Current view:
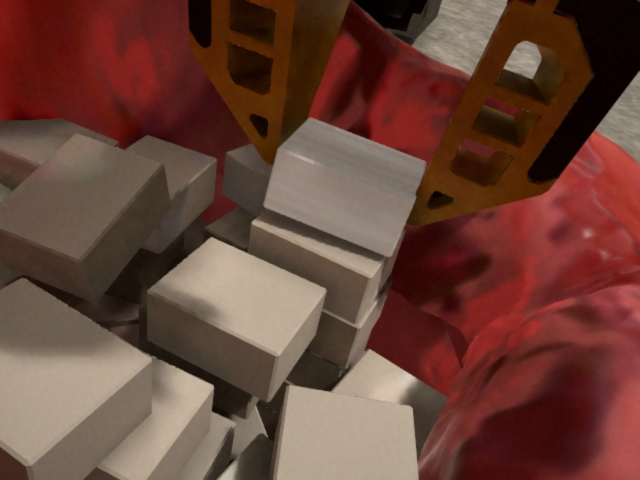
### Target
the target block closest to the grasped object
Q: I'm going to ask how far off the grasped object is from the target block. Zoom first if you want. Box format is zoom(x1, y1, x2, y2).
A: zoom(140, 90, 430, 380)
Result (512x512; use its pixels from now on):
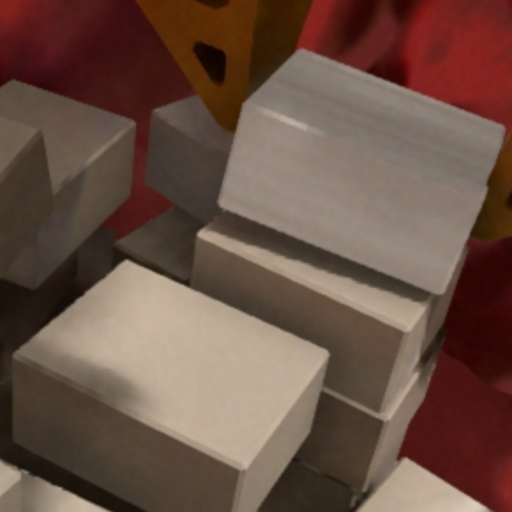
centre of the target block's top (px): [337, 237]
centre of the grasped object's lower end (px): [349, 212]
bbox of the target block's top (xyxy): [192, 161, 472, 331]
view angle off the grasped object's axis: 61 degrees
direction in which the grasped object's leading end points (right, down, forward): [-0.27, 0.80, 0.54]
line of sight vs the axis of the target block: 56 degrees
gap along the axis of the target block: 2 mm
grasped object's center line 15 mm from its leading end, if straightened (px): [370, 129]
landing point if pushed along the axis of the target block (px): [346, 225]

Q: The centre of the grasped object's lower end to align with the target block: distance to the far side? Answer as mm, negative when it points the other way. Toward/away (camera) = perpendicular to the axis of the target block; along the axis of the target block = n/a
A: -4

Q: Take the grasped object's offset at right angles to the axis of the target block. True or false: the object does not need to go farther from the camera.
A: True

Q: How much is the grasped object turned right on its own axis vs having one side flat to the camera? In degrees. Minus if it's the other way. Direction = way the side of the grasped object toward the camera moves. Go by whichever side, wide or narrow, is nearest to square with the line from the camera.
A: -5

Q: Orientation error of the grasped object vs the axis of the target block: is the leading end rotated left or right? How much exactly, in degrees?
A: left, 5 degrees

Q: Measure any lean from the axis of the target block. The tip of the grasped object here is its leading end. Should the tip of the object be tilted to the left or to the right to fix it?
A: The tip should be tilted to the right.

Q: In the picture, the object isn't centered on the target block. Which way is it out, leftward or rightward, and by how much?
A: Rightward, 1 mm

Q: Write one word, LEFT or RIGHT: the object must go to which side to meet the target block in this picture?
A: LEFT

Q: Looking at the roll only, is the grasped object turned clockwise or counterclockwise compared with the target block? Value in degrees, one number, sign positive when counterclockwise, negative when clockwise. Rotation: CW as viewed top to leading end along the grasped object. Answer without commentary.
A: 10

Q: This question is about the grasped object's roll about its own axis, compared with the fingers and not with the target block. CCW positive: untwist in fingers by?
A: -2°

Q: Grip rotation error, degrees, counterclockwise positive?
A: +2°

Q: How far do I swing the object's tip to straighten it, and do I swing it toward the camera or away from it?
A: 3°, away from the camera
